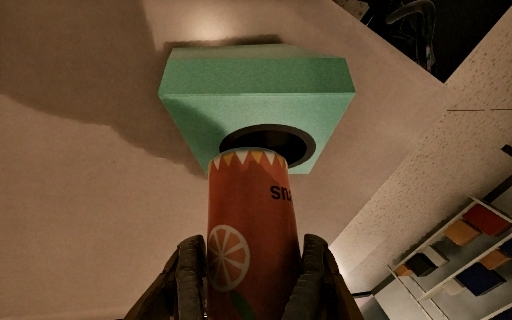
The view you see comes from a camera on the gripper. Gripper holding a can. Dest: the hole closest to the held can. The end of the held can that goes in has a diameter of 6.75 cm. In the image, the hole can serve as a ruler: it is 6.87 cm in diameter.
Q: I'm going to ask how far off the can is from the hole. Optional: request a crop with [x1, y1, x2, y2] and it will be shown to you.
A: [40, 40, 320, 320]
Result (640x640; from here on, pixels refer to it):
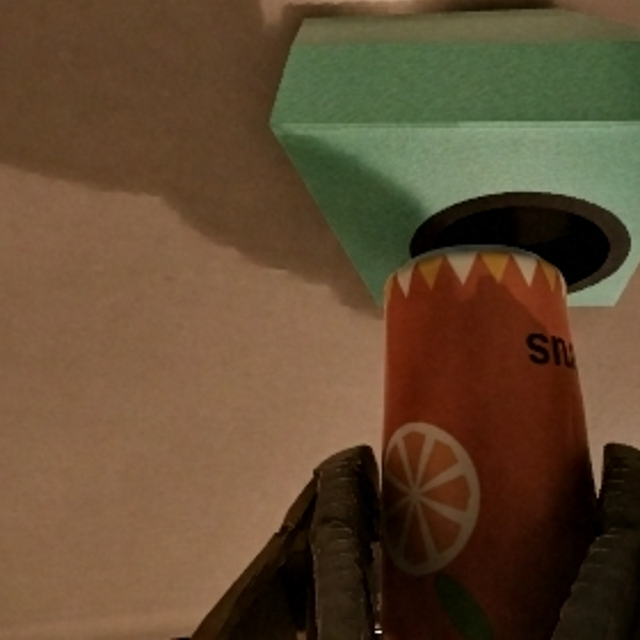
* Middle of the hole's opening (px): (519,257)
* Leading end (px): (473,274)
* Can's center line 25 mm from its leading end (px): (477,337)
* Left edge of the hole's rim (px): (430,258)
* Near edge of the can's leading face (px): (470,241)
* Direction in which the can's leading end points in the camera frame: [-0.08, -0.92, 0.38]
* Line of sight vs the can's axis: 68 degrees
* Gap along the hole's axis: 7.0 mm
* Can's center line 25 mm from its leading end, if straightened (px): (472,336)
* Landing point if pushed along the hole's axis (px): (474,258)
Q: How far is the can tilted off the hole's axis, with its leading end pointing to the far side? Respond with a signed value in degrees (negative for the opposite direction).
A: -5
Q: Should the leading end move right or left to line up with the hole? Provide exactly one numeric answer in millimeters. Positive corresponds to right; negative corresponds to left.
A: 17.7
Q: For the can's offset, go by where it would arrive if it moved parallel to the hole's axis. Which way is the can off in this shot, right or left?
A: It's off to the left.
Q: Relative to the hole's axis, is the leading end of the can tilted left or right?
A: Left
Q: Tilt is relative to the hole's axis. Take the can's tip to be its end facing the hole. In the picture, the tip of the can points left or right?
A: left
